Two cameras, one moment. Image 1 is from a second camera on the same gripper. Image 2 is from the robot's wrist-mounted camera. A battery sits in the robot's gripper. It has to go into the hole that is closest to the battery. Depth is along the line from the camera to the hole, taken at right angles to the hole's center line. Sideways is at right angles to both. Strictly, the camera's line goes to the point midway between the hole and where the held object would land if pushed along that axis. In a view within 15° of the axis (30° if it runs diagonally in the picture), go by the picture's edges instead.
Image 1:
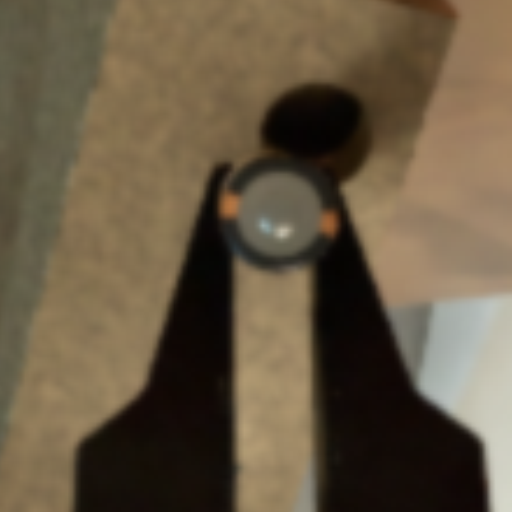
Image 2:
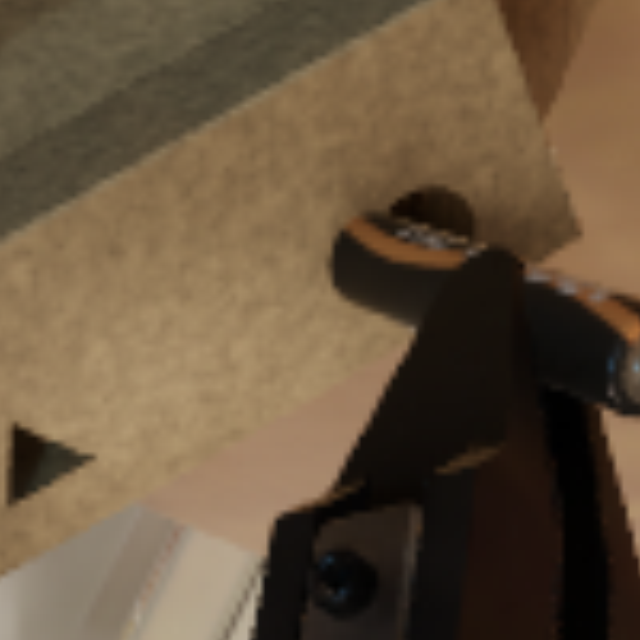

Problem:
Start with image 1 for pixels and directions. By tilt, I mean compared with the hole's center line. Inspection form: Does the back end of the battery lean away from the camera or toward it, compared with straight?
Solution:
The back end leans 17° toward the camera.
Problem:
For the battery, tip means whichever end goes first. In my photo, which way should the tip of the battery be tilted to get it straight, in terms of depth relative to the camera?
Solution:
Toward the camera
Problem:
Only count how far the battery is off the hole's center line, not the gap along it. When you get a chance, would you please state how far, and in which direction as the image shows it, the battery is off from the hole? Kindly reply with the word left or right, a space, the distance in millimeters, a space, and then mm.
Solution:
left 7.1 mm
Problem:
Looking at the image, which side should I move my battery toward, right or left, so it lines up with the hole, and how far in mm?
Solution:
Right, 7.1 mm
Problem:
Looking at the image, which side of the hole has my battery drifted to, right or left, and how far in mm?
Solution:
Left, 7.1 mm
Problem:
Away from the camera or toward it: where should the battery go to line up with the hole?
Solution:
Toward it
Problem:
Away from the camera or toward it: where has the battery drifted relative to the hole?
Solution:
Away from it
